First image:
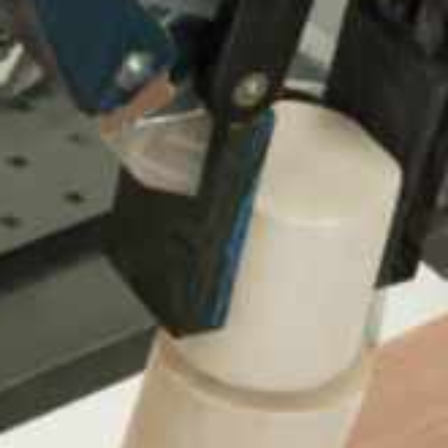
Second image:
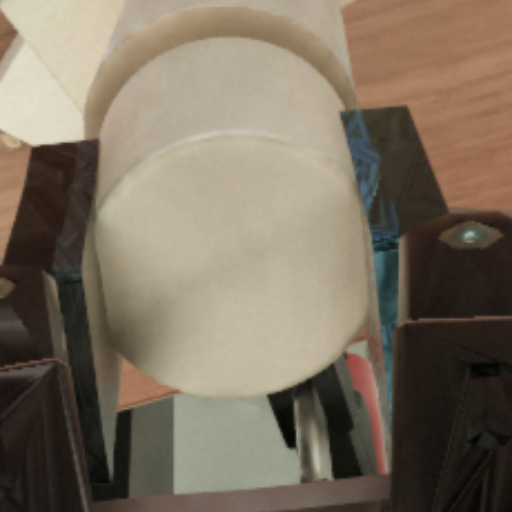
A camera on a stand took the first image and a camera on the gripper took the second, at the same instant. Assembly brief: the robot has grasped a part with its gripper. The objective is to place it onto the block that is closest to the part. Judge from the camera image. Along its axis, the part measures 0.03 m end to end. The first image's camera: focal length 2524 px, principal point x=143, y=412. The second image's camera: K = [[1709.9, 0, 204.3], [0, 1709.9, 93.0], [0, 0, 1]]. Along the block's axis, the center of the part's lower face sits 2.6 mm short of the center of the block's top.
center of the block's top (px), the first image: x=264, y=350
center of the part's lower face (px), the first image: x=258, y=328
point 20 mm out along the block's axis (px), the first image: x=284, y=229
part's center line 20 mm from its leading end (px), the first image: x=285, y=216
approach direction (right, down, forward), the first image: [-0.11, 0.82, 0.56]
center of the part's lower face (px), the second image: x=225, y=156
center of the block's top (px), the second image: x=221, y=132
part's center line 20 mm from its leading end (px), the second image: x=230, y=228
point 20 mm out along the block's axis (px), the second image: x=225, y=219
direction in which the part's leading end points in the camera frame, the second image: [-0.02, -0.33, 0.94]
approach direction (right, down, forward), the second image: [-0.01, -0.43, 0.90]
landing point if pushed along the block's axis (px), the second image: x=224, y=146
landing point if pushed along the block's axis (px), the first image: x=256, y=344
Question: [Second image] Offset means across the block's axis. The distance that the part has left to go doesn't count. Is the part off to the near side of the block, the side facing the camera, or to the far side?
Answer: far
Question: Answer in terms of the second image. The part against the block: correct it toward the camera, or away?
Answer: toward the camera
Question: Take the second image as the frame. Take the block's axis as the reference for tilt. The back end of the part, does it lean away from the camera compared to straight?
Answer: No
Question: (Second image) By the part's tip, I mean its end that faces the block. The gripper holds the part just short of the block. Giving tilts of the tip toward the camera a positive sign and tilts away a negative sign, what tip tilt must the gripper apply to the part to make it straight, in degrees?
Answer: +6.0°
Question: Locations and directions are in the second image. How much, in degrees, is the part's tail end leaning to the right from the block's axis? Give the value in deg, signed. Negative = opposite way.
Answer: 0.5
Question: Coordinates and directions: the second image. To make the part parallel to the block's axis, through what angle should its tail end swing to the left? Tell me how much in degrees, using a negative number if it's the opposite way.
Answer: 0.5
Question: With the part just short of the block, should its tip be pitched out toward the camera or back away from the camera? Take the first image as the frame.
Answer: Out toward the camera
